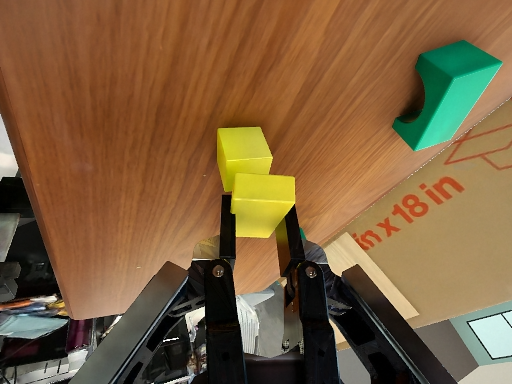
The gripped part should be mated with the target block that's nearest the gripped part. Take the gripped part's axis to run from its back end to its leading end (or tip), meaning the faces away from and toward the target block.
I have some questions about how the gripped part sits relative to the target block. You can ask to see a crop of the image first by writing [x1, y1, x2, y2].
[200, 120, 330, 250]
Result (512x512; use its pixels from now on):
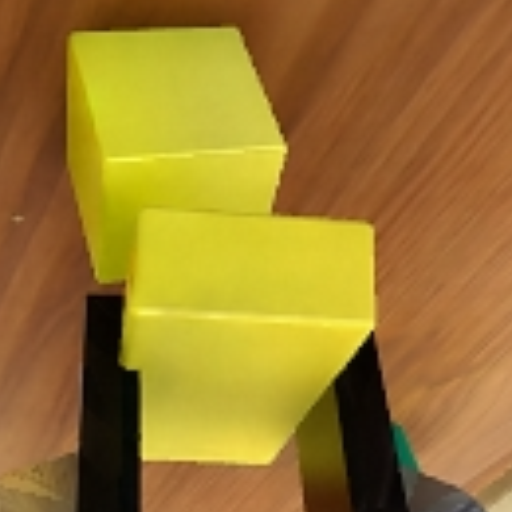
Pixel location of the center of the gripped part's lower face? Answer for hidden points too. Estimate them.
[219, 311]
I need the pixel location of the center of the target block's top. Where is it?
[189, 221]
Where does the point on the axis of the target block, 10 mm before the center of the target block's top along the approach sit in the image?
[205, 270]
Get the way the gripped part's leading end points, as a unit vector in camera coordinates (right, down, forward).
[-0.01, -0.90, 0.43]
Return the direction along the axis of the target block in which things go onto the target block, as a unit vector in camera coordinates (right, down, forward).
[-0.26, -0.79, 0.56]
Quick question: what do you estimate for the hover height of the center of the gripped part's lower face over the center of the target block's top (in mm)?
17.9
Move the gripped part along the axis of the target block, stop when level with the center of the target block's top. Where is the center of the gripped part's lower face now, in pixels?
[190, 220]
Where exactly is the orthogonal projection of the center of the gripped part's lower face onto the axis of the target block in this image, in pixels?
[218, 312]
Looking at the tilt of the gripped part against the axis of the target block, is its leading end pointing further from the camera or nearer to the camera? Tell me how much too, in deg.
7 degrees nearer
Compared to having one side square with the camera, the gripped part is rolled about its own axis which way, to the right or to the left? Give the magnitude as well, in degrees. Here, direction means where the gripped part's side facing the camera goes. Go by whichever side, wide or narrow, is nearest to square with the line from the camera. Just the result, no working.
9 degrees right
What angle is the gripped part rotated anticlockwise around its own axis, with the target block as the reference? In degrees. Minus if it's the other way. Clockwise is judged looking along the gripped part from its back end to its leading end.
2
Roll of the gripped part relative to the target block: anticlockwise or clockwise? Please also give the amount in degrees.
2 degrees anticlockwise
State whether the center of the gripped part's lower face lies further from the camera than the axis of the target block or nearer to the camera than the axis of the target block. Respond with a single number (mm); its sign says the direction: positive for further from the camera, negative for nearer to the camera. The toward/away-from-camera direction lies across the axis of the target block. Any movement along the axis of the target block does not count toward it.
0.0
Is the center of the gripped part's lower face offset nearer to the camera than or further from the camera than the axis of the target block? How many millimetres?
0.0 mm
